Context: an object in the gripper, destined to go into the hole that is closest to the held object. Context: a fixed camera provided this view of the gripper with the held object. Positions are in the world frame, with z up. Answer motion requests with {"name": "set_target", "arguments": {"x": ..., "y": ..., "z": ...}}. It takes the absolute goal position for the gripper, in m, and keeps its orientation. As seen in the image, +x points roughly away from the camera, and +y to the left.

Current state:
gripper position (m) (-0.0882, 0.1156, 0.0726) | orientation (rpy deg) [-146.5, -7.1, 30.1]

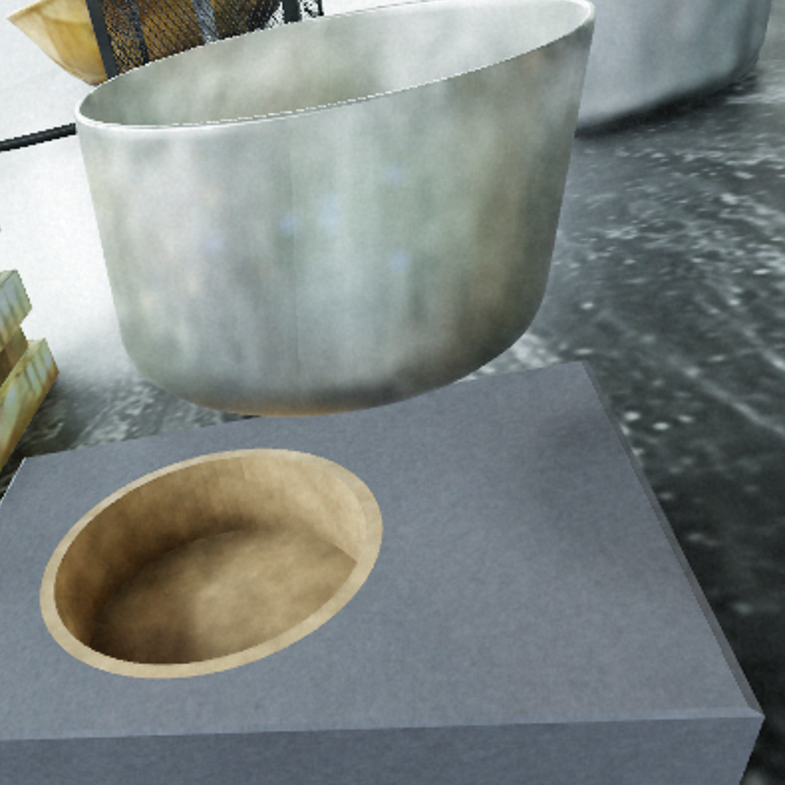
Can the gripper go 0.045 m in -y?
{"name": "set_target", "arguments": {"x": -0.0882, "y": 0.0706, "z": 0.0726}}
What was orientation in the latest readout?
[-146.5, -7.1, 30.1]
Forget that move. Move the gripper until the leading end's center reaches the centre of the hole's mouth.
{"name": "set_target", "arguments": {"x": -0.0818, "y": 0.1359, "z": 0.0429}}
